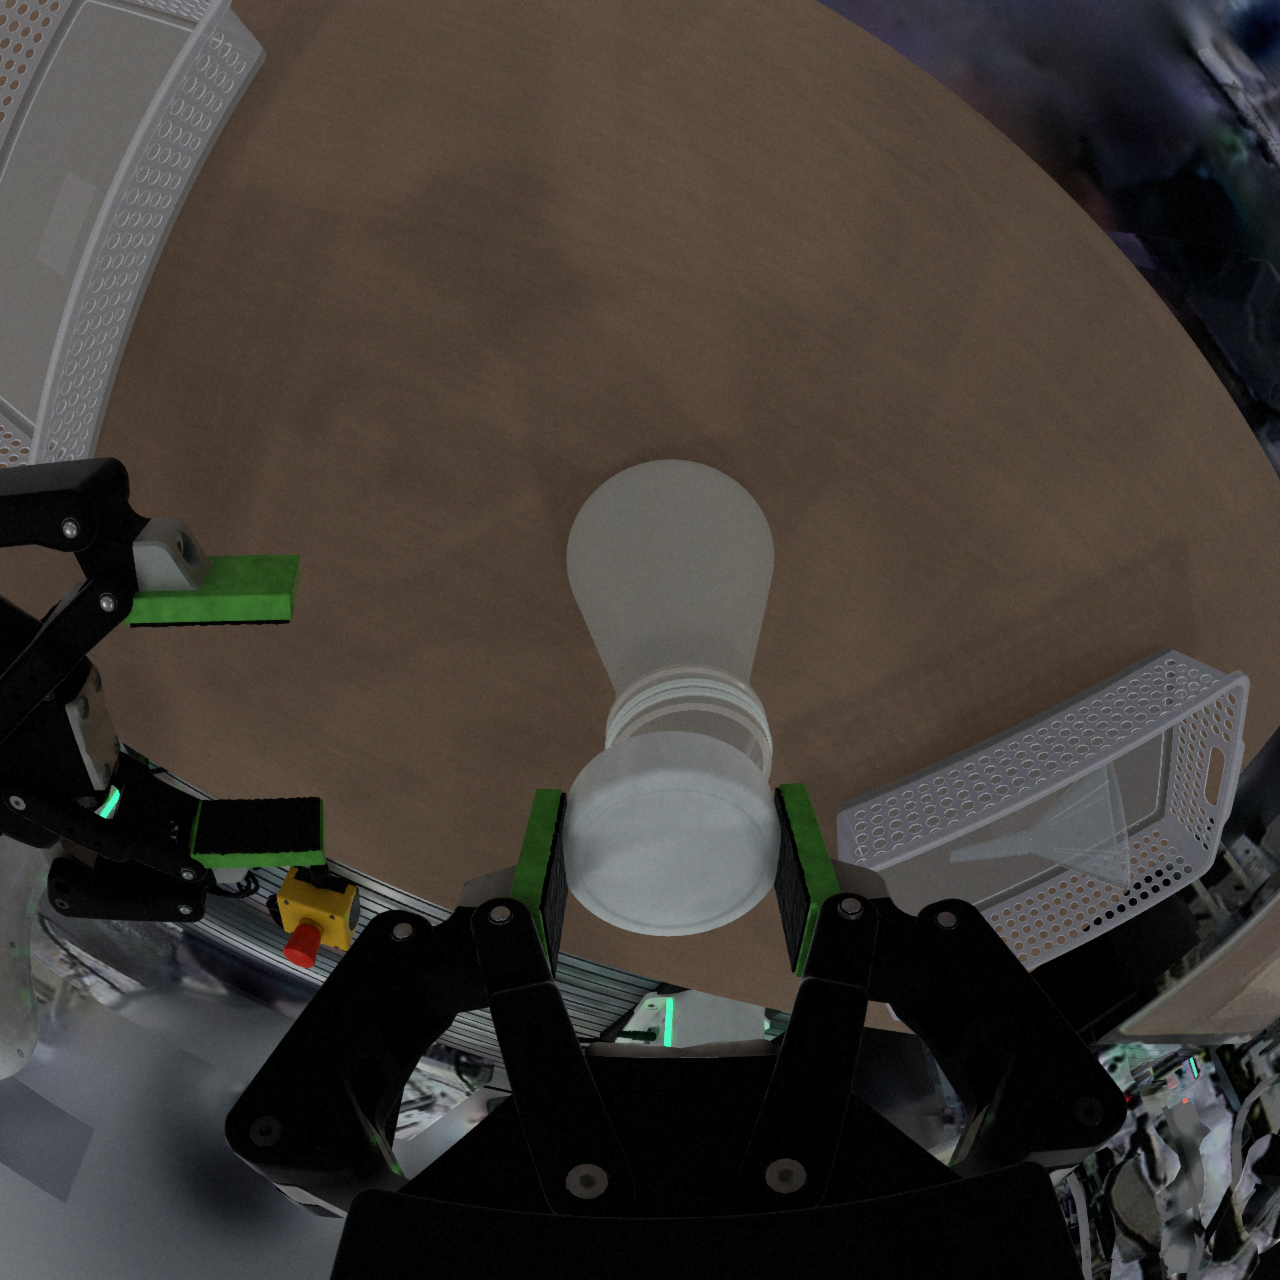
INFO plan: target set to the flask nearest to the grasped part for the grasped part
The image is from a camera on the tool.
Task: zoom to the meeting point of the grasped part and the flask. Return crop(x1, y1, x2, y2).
crop(510, 660, 860, 1010)
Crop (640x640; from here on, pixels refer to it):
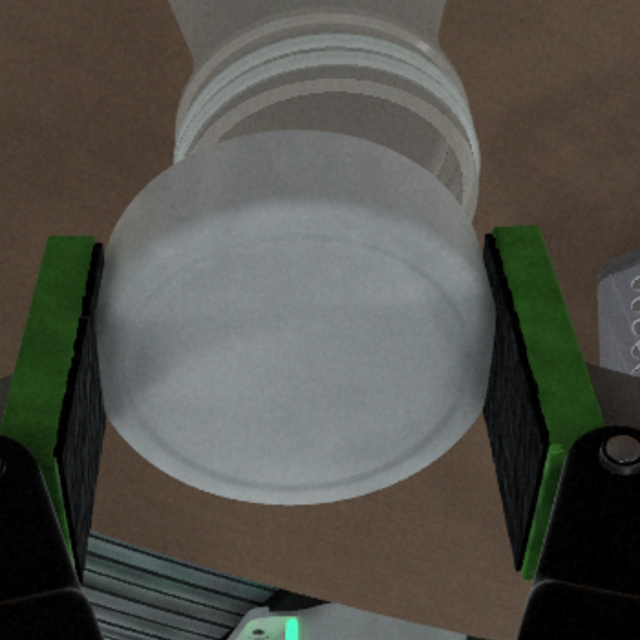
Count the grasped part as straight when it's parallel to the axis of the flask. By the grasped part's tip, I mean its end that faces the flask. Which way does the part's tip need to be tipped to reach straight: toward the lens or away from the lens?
Toward the lens, by 6°.
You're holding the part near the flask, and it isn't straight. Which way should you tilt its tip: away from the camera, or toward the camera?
toward
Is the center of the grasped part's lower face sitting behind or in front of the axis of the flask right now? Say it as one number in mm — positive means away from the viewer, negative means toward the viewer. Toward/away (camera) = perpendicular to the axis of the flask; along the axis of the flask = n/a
3.2
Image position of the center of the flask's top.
x=331, y=203
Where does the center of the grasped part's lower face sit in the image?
x=292, y=288
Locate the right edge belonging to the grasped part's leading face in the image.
x=481, y=273
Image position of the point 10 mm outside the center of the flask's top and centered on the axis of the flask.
x=335, y=248
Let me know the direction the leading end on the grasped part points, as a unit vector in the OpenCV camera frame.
[0.01, -0.38, 0.92]
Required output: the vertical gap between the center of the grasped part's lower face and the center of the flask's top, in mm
14.5 mm
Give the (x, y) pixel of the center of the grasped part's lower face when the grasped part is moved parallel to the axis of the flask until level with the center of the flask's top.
x=289, y=222
